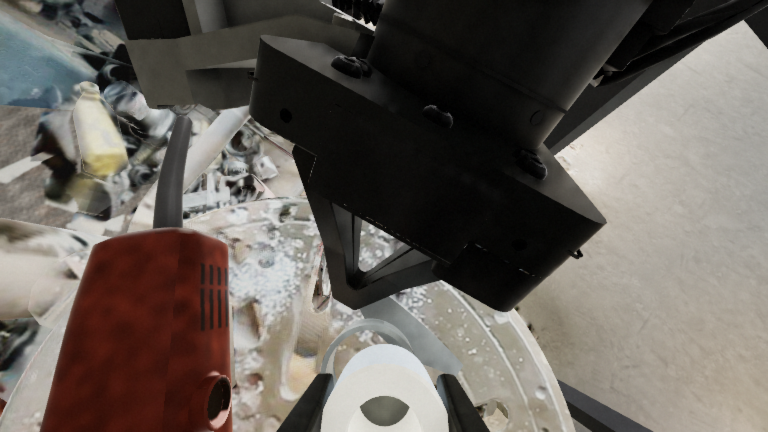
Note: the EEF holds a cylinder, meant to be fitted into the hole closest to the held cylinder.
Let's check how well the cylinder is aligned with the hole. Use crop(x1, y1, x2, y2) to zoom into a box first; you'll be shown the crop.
crop(270, 222, 480, 432)
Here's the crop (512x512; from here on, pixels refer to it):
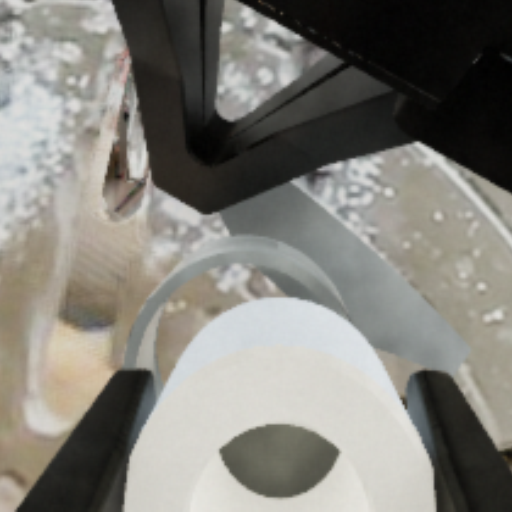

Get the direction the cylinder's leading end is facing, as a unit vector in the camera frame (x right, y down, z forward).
[0.00, 0.25, 0.97]

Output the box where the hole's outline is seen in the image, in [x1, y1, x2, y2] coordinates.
[134, 263, 348, 500]

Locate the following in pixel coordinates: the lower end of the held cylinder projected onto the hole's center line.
(239, 398)

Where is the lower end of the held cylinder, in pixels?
(279, 420)

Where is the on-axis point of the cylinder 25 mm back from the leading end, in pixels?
(279, 498)

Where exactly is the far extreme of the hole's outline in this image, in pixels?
(233, 502)

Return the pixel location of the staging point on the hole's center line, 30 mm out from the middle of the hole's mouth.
(230, 455)

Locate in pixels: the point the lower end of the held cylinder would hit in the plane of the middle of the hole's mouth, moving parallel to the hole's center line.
(279, 399)

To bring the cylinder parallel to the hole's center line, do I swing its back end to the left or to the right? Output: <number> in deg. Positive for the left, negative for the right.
0

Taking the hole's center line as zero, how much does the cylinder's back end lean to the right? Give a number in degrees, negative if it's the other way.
0

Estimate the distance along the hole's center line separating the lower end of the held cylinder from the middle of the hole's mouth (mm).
9 mm

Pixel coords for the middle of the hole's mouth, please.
(242, 378)

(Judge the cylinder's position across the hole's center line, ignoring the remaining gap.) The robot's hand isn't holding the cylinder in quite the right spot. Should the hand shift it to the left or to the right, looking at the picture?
It should shift it to the left.

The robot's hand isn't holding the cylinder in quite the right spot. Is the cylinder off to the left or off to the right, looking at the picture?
It's off to the right.

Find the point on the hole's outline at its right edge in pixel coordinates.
(350, 386)

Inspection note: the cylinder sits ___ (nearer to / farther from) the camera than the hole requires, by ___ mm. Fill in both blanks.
Farther from, 3 mm
